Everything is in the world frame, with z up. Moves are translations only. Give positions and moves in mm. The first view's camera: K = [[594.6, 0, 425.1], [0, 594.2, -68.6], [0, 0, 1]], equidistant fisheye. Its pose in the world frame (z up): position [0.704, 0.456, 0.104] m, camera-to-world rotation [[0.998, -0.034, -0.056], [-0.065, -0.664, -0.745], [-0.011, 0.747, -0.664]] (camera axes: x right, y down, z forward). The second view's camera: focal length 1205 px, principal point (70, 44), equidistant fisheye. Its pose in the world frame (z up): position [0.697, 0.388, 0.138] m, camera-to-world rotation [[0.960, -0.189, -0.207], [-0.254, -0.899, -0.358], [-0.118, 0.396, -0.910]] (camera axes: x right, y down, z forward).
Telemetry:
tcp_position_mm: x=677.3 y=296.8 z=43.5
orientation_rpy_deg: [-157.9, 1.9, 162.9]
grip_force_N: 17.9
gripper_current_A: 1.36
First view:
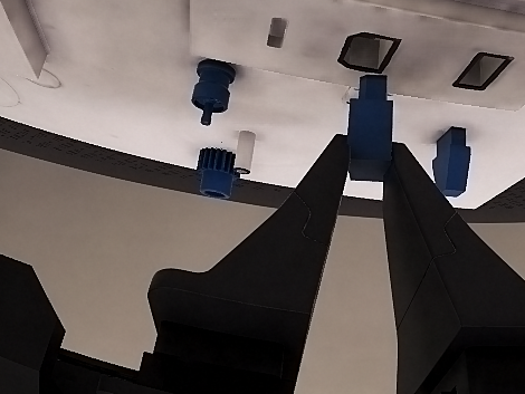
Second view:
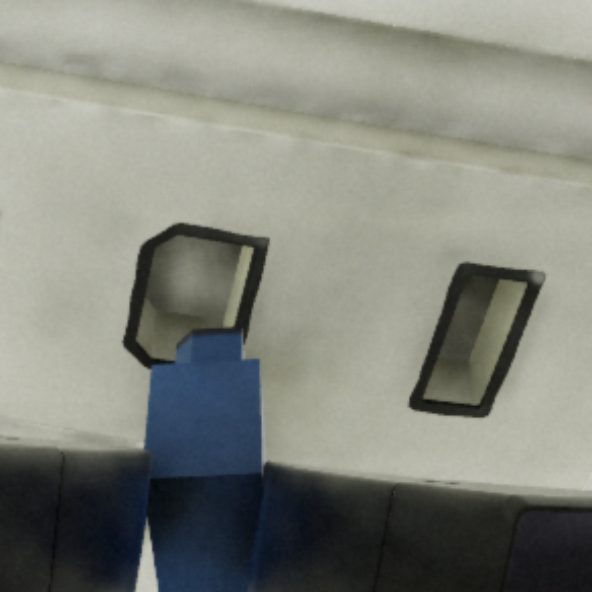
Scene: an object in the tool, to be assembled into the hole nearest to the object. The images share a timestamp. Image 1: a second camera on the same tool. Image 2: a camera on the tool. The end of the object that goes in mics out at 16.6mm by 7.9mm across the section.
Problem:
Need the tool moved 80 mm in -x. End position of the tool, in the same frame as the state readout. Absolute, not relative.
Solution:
x=597.3 y=296.8 z=43.5
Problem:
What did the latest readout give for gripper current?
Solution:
1.36 A
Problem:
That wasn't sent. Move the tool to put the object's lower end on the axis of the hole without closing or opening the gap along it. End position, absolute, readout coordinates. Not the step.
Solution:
x=675.5 y=302.9 z=43.5
